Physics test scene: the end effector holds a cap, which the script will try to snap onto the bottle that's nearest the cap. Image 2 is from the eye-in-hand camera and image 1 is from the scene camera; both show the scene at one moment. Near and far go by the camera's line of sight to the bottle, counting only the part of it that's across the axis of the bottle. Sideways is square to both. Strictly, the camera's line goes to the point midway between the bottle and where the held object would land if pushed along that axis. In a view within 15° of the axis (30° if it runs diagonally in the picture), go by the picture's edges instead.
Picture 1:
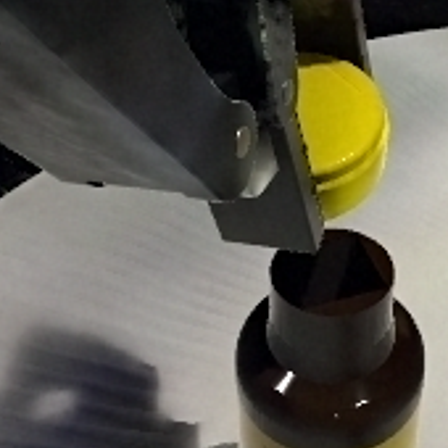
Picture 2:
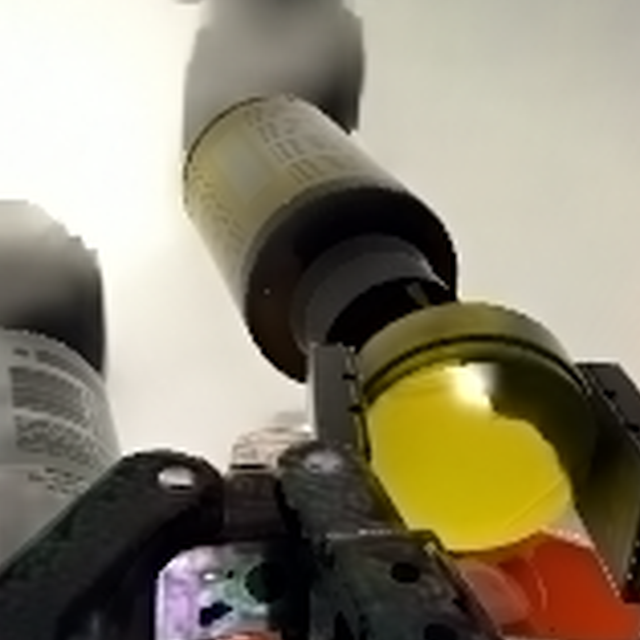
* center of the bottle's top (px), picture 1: (332, 268)
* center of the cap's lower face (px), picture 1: (299, 153)
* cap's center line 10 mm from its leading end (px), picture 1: (297, 122)
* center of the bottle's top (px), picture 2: (396, 347)
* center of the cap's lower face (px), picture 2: (456, 406)
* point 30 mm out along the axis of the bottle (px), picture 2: (459, 428)
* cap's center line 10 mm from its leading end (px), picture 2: (466, 441)
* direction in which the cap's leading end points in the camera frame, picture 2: [0.04, -0.51, 0.86]
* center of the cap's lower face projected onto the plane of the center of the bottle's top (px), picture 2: (383, 315)
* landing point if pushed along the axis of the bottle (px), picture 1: (299, 272)
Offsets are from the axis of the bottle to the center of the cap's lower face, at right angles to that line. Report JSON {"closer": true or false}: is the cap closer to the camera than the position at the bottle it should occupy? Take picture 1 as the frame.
{"closer": true}
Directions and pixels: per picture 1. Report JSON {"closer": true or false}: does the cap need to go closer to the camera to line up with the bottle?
{"closer": false}
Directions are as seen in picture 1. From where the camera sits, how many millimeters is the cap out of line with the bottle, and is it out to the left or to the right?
8.3 mm, to the left
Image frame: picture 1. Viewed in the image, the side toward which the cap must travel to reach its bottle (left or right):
Right
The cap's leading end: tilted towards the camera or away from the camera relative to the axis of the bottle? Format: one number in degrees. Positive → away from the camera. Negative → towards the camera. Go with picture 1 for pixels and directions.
15
